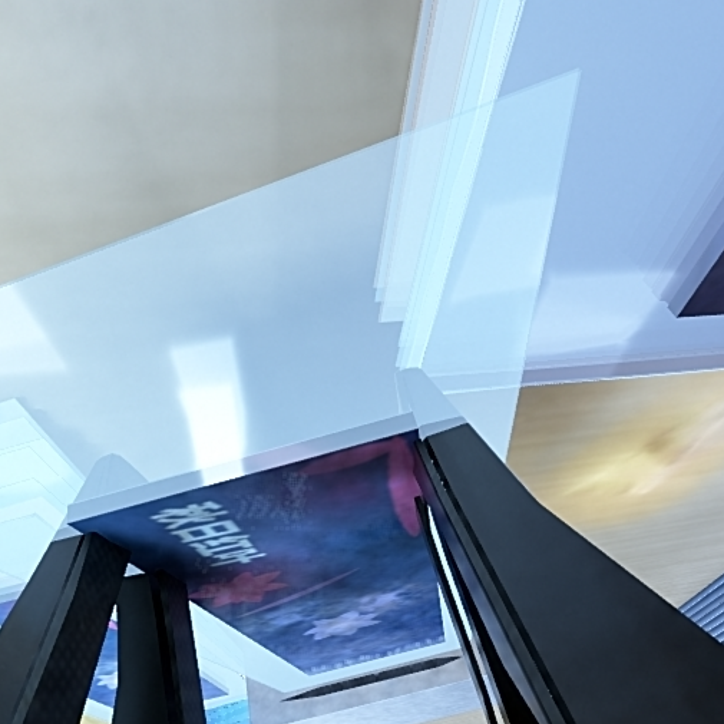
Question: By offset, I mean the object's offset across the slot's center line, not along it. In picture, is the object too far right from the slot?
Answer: Yes

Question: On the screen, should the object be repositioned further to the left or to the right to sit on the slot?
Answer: It should be repositioned further to the left.

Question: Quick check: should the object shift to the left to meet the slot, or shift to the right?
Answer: It should shift to the left.

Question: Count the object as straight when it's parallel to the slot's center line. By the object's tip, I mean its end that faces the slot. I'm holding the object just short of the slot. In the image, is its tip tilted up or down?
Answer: Up

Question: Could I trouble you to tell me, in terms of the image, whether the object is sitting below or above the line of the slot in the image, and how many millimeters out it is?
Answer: Above, 1.1 mm
